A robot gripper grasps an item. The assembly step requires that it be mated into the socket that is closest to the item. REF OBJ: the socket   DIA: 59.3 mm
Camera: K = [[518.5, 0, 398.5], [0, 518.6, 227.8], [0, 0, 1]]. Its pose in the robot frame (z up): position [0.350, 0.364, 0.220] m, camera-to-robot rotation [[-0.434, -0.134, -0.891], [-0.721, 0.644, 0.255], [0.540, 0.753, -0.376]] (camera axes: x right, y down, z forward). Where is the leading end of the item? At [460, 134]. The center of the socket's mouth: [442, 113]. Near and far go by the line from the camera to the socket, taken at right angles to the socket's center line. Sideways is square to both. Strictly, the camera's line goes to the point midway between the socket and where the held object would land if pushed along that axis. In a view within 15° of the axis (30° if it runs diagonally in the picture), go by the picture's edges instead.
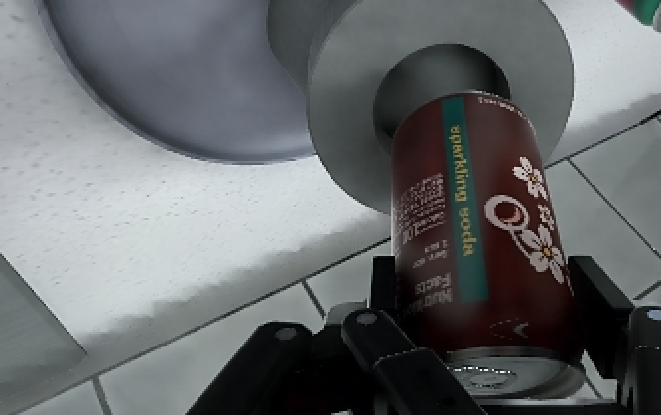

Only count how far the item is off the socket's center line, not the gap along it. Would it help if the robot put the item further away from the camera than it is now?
No

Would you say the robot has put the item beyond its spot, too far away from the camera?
Yes

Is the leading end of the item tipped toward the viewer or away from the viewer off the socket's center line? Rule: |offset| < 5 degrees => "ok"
Toward

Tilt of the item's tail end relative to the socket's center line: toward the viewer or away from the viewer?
Away

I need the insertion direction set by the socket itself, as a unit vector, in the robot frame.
[-0.57, -0.11, -0.81]

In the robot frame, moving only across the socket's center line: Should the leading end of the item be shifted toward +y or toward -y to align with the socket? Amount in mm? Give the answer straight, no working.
+y, 1.8 mm

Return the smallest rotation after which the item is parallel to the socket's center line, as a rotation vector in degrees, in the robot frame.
[12, 9, -10]

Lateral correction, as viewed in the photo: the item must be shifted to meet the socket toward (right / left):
Left

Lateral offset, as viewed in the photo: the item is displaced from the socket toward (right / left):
Right

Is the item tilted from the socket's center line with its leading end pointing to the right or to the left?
Right

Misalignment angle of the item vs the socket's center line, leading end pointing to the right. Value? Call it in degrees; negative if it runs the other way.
12

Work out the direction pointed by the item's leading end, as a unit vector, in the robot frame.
[-0.40, -0.37, -0.84]

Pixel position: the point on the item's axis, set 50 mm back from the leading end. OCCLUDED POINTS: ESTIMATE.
[472, 235]

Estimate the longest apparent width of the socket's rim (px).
142 px

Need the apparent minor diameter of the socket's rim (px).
126 px

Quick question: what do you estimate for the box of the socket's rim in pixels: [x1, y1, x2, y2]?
[372, 43, 510, 173]

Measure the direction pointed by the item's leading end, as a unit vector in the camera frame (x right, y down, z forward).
[-0.01, -0.82, 0.58]

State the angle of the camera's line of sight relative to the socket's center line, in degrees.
28 degrees

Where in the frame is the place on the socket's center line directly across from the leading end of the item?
[448, 128]

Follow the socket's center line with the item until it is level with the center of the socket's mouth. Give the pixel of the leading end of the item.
[454, 119]
